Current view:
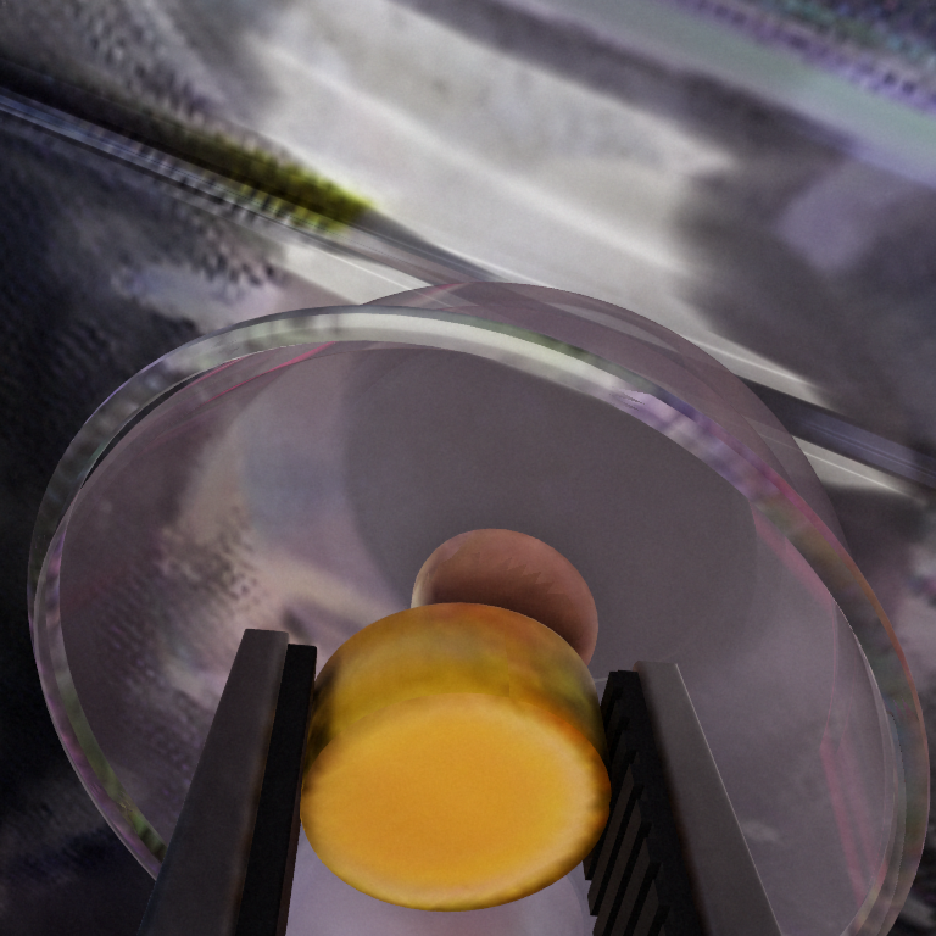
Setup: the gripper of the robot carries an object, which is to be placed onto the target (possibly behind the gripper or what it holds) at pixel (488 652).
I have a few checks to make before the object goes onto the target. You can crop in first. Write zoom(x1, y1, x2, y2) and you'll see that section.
zoom(260, 460, 710, 910)
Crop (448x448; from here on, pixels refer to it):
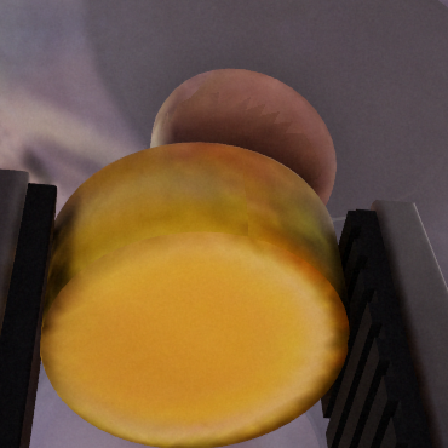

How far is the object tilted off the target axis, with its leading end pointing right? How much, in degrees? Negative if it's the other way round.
-18

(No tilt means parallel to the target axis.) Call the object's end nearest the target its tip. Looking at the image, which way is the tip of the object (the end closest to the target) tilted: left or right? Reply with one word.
left

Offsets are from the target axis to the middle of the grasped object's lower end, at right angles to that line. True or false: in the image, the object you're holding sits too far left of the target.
True

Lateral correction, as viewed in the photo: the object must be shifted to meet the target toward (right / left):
Right
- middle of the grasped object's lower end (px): x=192, y=251
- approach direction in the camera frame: [0.30, -0.44, 0.84]
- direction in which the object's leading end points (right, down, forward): [-0.02, -0.48, 0.88]
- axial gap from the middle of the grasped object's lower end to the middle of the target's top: 12 mm
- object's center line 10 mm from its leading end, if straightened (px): x=162, y=313
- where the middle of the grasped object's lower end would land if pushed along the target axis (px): x=222, y=188
